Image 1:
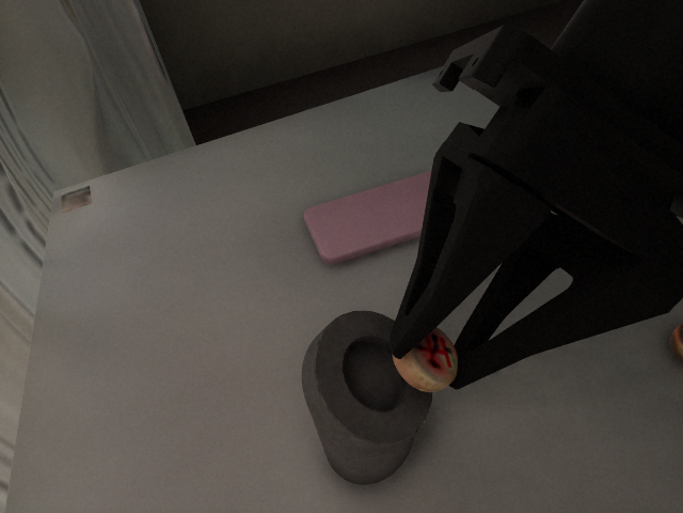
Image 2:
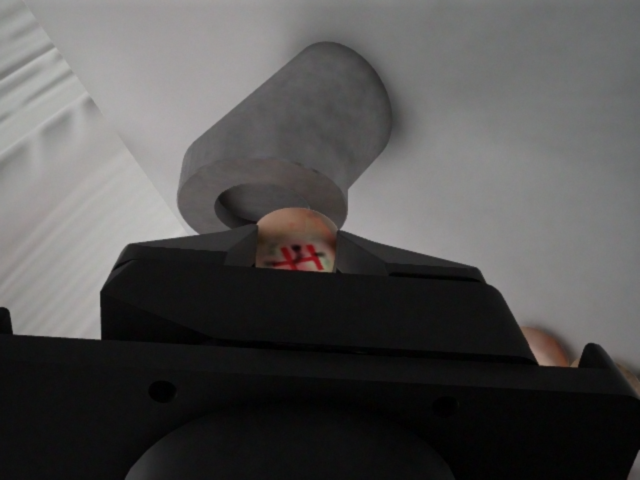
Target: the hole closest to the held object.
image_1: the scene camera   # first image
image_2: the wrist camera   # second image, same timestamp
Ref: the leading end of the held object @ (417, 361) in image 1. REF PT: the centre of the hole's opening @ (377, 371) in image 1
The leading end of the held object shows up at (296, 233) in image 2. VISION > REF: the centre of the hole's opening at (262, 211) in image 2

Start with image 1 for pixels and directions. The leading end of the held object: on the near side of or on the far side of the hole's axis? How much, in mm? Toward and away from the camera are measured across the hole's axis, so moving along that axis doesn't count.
11.7 mm to the far side
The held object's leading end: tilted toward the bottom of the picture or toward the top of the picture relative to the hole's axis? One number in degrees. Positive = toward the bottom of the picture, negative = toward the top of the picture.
5
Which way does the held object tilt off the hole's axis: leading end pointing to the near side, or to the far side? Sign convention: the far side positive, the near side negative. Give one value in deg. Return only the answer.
-6
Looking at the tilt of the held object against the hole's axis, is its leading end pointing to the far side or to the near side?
Near side
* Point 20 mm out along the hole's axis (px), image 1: (403, 355)
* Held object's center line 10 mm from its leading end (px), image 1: (433, 350)
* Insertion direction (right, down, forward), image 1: [-0.43, 0.51, 0.75]
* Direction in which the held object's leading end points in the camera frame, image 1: [-0.46, 0.59, 0.66]
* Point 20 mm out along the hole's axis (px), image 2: (258, 265)
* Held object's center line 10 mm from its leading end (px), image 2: (295, 260)
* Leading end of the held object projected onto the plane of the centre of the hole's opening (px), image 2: (298, 203)
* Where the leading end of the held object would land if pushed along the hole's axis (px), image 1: (402, 370)
